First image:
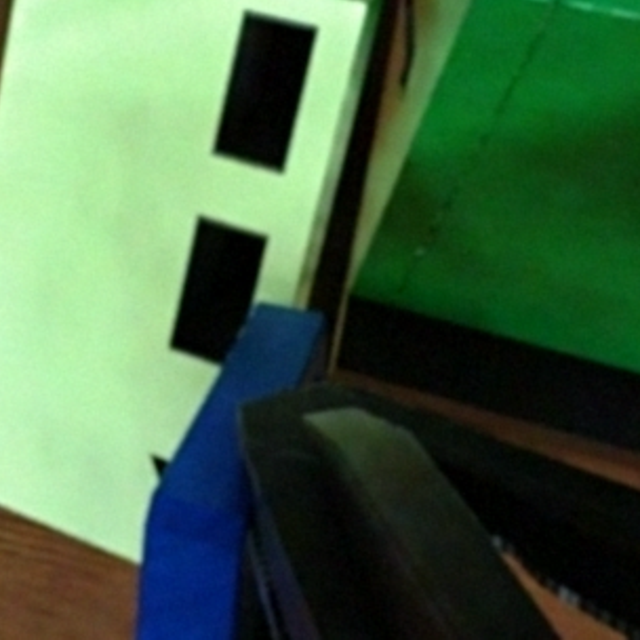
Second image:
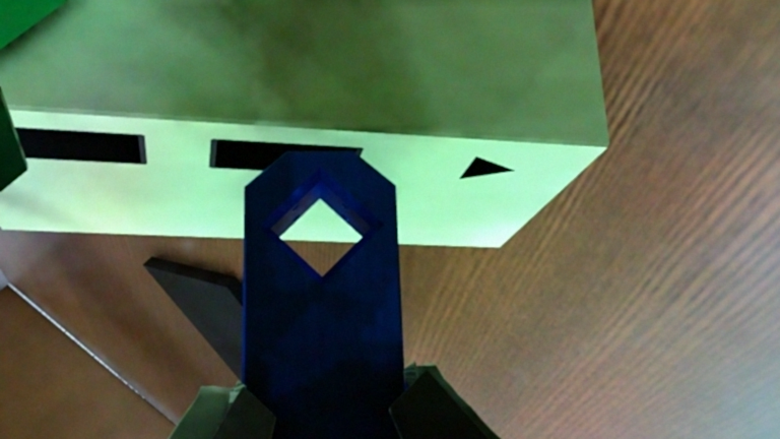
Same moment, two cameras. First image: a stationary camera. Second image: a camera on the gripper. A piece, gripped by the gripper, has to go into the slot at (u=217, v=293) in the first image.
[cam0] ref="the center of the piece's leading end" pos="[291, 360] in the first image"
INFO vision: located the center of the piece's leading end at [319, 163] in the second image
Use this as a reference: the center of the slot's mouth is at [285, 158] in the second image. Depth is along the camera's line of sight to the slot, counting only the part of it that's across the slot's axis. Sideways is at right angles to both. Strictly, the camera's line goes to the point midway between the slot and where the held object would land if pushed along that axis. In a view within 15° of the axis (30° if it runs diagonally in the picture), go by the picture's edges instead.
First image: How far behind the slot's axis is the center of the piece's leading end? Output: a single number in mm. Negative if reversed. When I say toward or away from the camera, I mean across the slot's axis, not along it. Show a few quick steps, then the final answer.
The first image: leading end at [291, 360], slot at [217, 293]
The second image: leading end at [319, 163], slot at [285, 158]
Let g be the gap along the axis, d the offset away from the first image's camera, and s the offset to the right in the first image
s ≈ 12.0 mm
In the first image it looks 2.1 mm out along the axis: 0.41 g + 0.91 d - 0.09 s = 2.1
In the second image it looks 0.6 mm out along the axis: 0.92 g + 0.11 d - 0.38 s = 0.6
Solving: g = 5.5 mm, d = 1.0 mm
=> +1.0
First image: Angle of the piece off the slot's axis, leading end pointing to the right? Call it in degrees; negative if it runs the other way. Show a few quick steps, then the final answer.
Leading end at [291, 360]
50 mm back along its center line: [189, 603]
If it were straight, that would be at [203, 602]
The difference has a component of 12.1 px to the left
At about 12.48 px/mm, that's 12.1 / 12.48 = 1.0 mm
Its back end leans asin(1.0 / 50) = 1° that way, so its leading end points to the right
=> +1
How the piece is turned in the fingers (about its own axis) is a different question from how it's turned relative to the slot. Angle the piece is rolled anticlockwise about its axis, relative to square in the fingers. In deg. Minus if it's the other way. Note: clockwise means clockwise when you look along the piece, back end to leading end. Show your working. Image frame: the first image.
Across its leading end, its midline runs from [258, 352] to [325, 367]
Square in the fingers, that would run from [258, 353] to [325, 367]
So it's rolled about 1° clockwise
=> -1
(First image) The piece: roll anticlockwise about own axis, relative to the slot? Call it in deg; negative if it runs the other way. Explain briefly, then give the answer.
Across its leading end, its midline runs from [258, 352] to [325, 367]
Matched to the slot, that would run from [258, 348] to [324, 371]
So it's rolled about 8° anticlockwise
=> +8
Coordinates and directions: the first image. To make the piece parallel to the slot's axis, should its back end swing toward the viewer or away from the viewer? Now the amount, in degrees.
toward, 1 deg
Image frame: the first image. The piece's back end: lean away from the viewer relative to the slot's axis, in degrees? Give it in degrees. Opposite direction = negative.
+1
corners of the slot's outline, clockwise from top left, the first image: [198, 219], [265, 240], [235, 367], [170, 344]
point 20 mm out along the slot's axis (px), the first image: [181, 353]
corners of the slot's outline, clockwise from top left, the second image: [217, 140], [357, 148], [346, 174], [214, 167]
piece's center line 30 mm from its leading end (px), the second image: [323, 407]
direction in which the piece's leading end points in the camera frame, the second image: [-0.04, -0.95, 0.31]
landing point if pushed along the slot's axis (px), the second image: [319, 123]
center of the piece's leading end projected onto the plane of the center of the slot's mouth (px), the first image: [297, 342]
